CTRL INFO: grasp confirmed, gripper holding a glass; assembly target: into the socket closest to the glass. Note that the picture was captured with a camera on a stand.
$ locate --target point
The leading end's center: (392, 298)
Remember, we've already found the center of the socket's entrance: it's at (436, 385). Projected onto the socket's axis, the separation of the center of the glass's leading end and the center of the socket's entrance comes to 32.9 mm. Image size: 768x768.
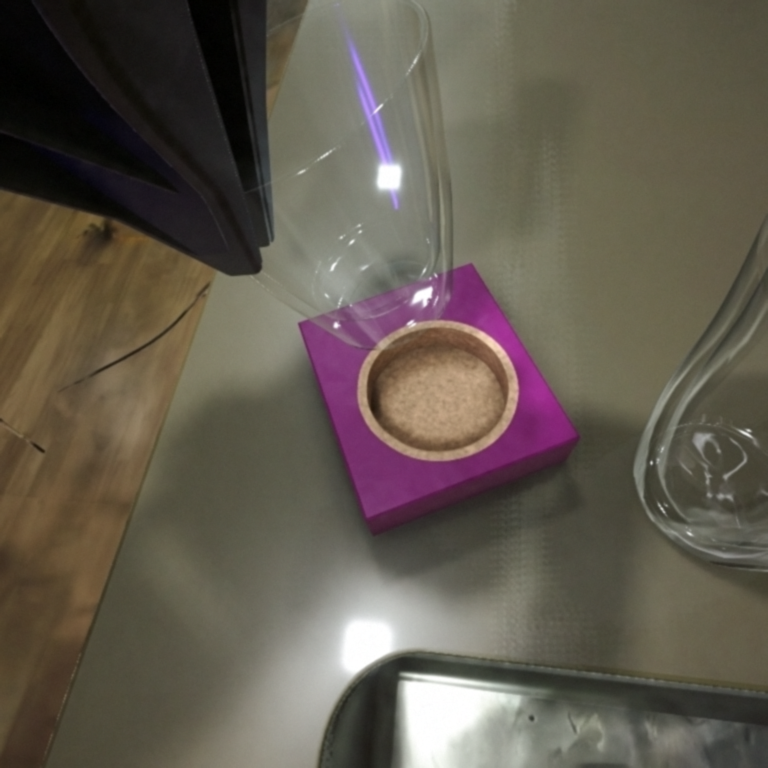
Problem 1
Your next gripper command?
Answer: Tilt the glass's top 17° right and 4° towards the camera, pivoting on its leading end. Shift the glass 14 mm right and 18 mm towards the camera. Then slide it straight in.
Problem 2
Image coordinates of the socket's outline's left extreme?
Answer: (366, 389)
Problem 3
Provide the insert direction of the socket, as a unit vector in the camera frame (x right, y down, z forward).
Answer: [0.09, 0.49, 0.87]
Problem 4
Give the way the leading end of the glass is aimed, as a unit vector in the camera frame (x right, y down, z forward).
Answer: [0.38, 0.50, 0.78]
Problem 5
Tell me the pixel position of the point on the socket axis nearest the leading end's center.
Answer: (436, 337)
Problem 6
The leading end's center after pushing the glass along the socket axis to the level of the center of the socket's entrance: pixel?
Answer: (398, 349)
